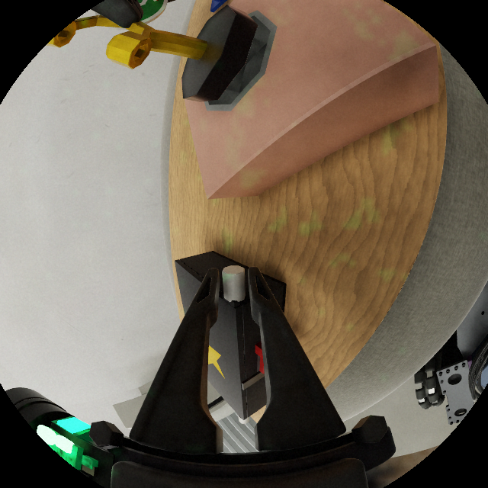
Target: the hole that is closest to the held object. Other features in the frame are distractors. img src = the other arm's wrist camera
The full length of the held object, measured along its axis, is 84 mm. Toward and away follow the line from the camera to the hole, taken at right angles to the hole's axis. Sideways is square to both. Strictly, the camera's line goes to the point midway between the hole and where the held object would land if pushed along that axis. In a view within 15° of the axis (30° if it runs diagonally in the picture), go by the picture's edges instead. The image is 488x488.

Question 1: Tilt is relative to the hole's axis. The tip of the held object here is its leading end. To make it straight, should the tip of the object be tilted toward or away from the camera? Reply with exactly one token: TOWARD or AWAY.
AWAY

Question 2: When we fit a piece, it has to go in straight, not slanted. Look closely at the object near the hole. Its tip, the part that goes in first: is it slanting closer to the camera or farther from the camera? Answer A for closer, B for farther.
A

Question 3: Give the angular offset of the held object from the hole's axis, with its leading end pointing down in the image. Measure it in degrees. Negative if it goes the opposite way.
1

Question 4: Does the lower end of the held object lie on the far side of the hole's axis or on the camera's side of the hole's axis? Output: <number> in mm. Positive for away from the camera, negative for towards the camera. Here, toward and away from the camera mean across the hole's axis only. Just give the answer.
0
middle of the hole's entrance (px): (229, 59)
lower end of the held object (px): (222, 57)
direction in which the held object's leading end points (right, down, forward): [0.81, -0.12, 0.58]
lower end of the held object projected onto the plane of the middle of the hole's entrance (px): (229, 59)
